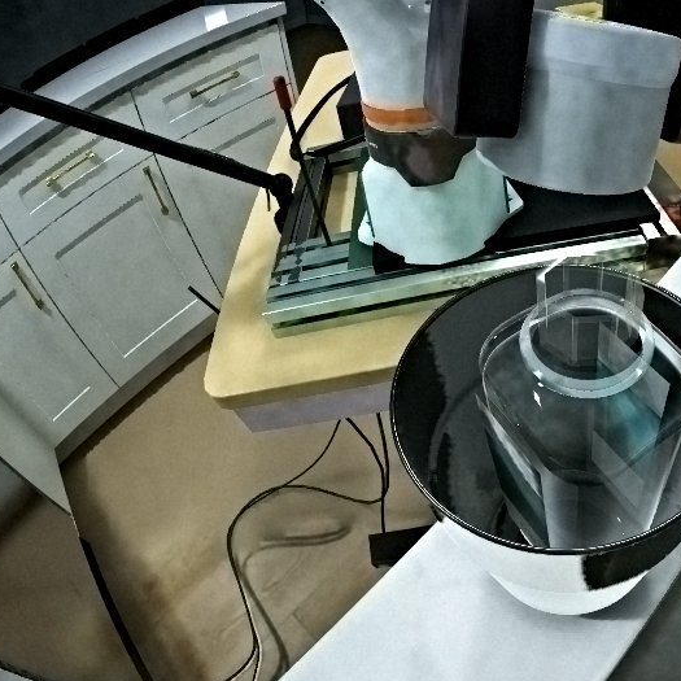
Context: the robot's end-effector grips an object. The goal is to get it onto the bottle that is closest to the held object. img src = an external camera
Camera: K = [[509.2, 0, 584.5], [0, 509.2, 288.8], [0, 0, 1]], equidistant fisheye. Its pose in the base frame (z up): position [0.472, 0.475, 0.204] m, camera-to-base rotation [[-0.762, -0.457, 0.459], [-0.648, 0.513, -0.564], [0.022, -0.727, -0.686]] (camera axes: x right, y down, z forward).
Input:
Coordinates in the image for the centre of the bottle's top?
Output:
[589, 283]
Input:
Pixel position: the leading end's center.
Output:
[563, 161]
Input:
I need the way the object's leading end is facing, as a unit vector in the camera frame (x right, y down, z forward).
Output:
[-0.18, 0.84, 0.51]
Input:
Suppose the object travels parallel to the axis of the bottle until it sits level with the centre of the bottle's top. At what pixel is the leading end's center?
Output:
[564, 289]
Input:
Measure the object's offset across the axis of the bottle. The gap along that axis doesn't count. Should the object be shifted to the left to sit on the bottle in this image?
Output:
No
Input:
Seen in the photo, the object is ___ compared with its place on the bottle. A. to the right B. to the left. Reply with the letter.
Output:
B
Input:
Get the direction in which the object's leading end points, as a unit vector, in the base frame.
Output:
[-0.01, 0.26, -0.97]
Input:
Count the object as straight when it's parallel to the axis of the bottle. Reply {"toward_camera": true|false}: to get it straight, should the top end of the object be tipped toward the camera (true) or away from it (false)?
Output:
{"toward_camera": true}
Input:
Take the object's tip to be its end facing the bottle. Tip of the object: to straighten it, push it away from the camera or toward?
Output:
Away
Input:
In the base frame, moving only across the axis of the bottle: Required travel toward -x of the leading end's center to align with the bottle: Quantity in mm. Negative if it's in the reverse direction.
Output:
2.0
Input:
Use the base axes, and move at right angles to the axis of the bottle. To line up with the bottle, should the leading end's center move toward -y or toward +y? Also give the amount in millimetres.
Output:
-y, 3.8 mm
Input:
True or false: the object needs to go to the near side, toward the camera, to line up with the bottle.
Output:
False
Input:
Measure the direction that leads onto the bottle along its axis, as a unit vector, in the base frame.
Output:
[0.00, 0.00, -1.00]
